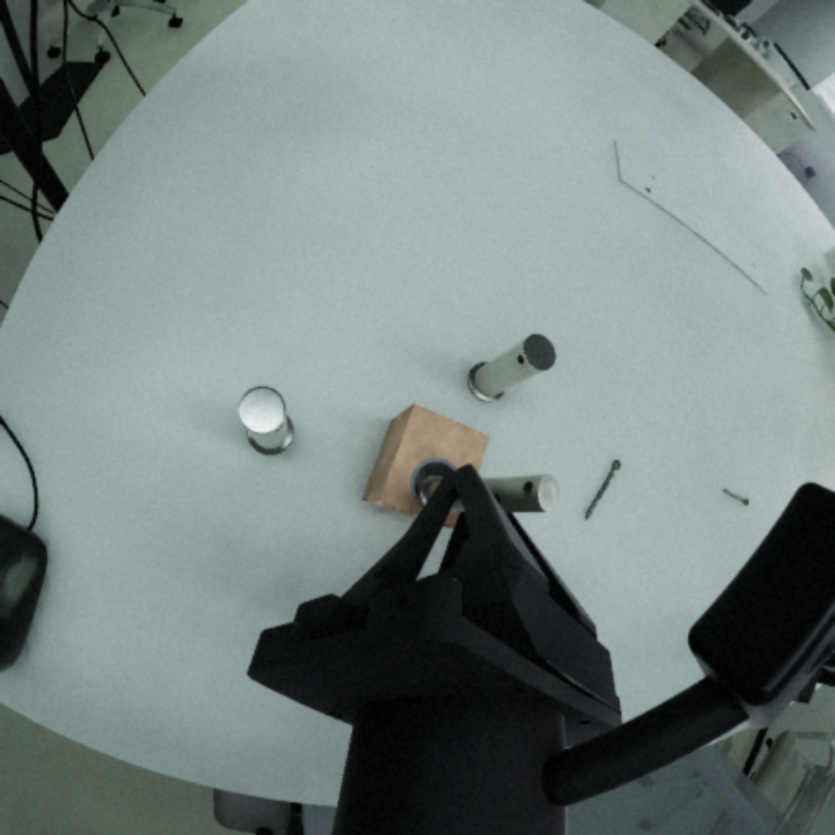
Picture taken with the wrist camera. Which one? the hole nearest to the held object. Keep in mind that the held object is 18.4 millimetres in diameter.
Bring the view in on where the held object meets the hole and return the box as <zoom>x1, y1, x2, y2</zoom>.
<zoom>360, 370, 590, 600</zoom>
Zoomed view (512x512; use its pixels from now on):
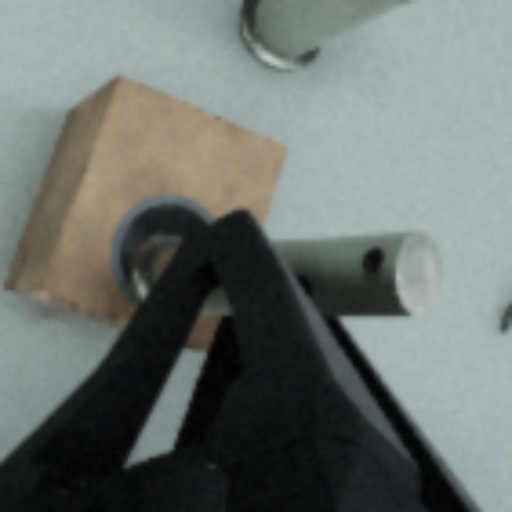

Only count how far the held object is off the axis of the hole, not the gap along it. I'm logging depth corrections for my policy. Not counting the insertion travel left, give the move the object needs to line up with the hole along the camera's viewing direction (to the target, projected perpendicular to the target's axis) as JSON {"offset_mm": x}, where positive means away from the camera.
{"offset_mm": 3}

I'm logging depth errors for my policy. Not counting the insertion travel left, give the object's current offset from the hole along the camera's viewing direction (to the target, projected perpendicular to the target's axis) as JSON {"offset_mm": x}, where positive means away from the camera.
{"offset_mm": -3}

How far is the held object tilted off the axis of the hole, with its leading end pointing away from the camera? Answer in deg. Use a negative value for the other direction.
-21
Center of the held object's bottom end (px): [163, 279]
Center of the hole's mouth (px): [169, 255]
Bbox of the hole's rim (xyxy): [119, 204, 217, 306]
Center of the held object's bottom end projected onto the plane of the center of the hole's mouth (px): [157, 279]
